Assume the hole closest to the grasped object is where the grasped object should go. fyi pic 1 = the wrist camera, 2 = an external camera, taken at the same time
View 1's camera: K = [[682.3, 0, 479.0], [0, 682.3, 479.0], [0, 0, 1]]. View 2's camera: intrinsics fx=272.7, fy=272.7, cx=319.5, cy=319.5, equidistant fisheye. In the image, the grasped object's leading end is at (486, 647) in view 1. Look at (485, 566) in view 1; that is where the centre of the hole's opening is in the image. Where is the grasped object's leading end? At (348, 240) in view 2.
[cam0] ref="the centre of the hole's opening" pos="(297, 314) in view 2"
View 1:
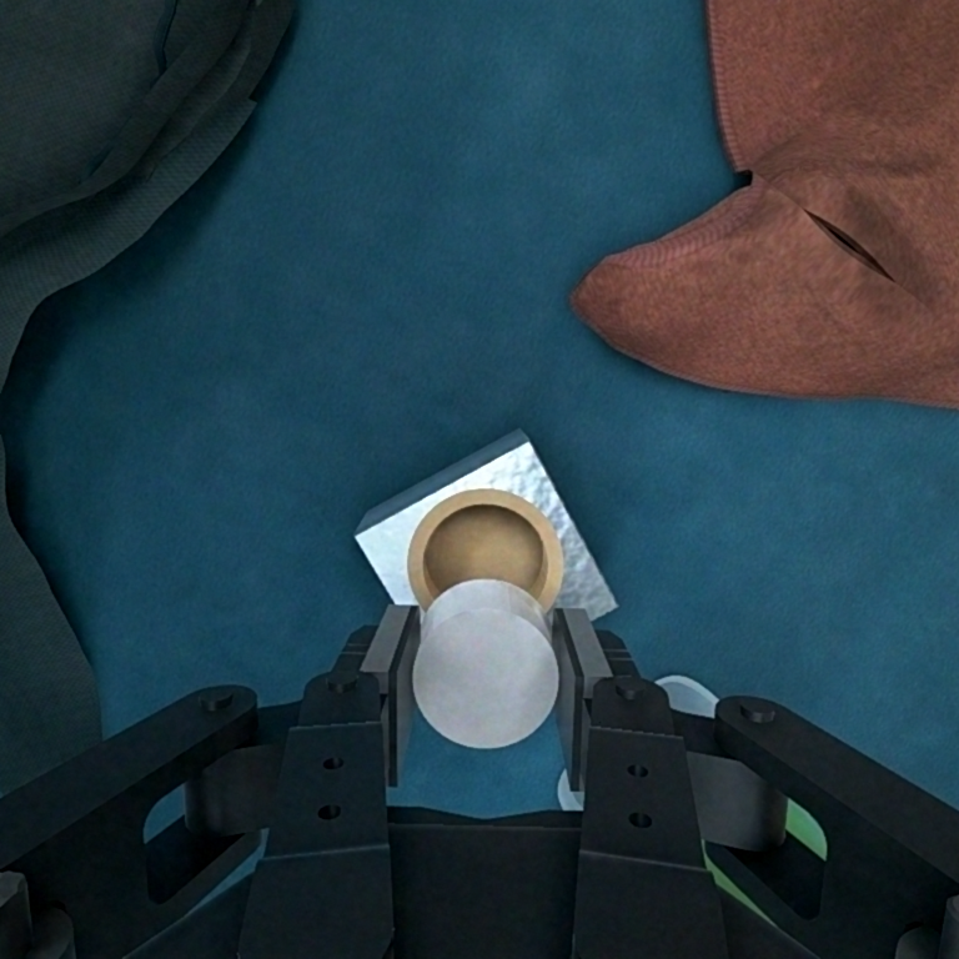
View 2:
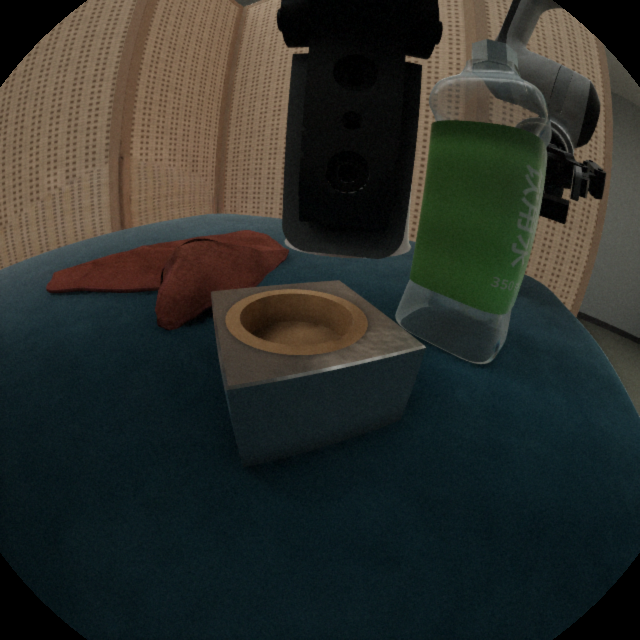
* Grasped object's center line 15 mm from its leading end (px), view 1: (485, 672)
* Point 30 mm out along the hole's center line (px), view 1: (490, 606)
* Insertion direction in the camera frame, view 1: [-0.03, -0.17, 0.98]
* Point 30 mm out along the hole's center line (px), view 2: (302, 211)
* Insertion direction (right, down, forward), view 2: [-0.08, 0.88, 0.46]
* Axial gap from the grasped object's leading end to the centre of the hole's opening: 24 mm
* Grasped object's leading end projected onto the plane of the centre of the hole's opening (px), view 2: (338, 320)
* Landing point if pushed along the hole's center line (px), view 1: (483, 610)

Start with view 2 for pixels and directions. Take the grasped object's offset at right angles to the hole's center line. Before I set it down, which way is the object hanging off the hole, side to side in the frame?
Right

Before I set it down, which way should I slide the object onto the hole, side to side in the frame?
Left

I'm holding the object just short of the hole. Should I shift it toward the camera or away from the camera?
I should shift it away from the camera.

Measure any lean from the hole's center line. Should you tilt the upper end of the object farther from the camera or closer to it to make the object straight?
farther

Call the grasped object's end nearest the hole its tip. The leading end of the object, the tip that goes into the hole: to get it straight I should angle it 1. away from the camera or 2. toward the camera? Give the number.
2

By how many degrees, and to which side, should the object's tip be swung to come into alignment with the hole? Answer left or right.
4 degrees, left

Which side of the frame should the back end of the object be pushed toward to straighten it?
Right
